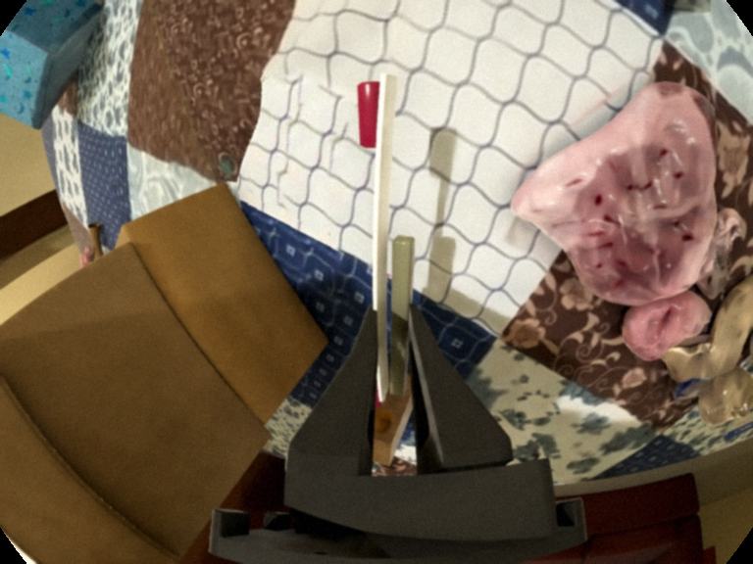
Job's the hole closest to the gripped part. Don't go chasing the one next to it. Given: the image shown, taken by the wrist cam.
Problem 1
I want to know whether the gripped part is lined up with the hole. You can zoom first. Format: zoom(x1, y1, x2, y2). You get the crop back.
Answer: zoom(340, 380, 440, 480)
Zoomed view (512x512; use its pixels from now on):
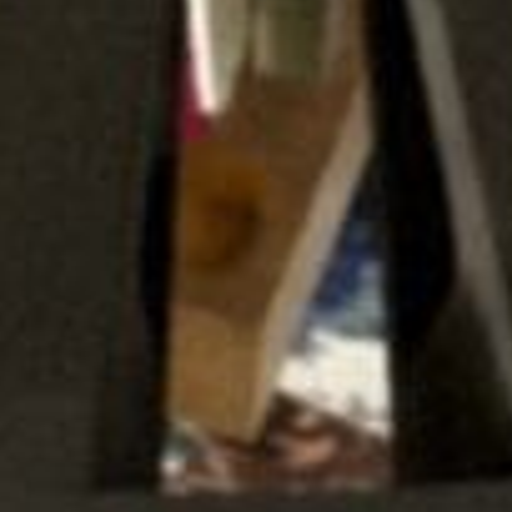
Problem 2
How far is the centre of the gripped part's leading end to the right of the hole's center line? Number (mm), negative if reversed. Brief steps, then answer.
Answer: Leading end at (178, 102), hole at (201, 210)
Gap along the axis ≈ 24.3 mm
Pushed straight in, it lands at (179, 212)
Its miss has a component of 21.4 px to the left
Scale that way ≈ 7.68 px/mm
Offset = 21.4 / 7.68 = 2.8 mm
Answer: -2.8
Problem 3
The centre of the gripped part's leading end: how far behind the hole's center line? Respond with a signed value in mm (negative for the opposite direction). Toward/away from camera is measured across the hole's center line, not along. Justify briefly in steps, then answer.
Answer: Leading end at (178, 102), hole at (201, 210)
Gap along the axis ≈ 24.3 mm
Pushed straight in, it lands at (179, 212)
Its miss has a component of 1.9 px toward the viewer
Scale that way ≈ 6.19 px/mm
Offset = 1.9 / 6.19 = 0.3 mm
Answer: -0.3
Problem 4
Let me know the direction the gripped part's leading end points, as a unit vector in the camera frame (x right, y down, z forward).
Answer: [0.01, 0.83, 0.56]
